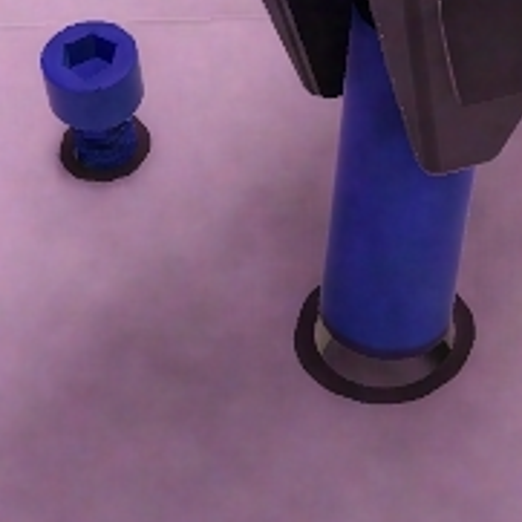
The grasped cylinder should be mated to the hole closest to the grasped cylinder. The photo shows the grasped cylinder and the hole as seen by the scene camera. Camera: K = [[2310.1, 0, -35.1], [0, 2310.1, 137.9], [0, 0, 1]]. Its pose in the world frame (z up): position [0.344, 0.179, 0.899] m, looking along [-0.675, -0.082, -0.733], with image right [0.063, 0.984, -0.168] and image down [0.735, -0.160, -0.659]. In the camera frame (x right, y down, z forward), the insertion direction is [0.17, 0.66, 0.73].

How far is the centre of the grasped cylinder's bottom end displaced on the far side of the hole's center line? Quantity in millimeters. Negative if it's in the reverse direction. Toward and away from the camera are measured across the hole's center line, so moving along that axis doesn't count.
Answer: 0

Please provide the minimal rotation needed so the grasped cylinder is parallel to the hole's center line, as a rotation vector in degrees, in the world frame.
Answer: [9, 6, 0]

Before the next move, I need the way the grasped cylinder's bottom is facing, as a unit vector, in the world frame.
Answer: [0.11, -0.15, -0.98]

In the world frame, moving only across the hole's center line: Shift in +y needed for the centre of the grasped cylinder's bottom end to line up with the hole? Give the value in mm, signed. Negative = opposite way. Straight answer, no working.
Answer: 0

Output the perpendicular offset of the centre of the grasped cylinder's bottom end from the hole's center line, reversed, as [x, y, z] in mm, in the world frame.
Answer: [-0.2, -0.1, 0.0]

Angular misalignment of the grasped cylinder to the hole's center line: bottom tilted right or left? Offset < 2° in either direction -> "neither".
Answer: left

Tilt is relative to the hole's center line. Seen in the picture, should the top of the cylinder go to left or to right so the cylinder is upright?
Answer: left

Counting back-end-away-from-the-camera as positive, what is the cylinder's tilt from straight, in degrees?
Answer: 7 degrees

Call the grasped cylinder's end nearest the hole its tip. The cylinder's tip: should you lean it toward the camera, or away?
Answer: away
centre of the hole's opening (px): (384, 331)
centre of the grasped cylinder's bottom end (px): (384, 314)
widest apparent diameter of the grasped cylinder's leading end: 133 px
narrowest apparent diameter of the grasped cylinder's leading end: 92 px
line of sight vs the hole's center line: 37°
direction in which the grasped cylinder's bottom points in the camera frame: [0.02, 0.75, 0.66]
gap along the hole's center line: 4 mm
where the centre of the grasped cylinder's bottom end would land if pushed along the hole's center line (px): (385, 332)
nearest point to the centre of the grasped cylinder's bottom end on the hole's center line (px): (383, 313)
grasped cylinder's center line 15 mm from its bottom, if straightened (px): (379, 238)
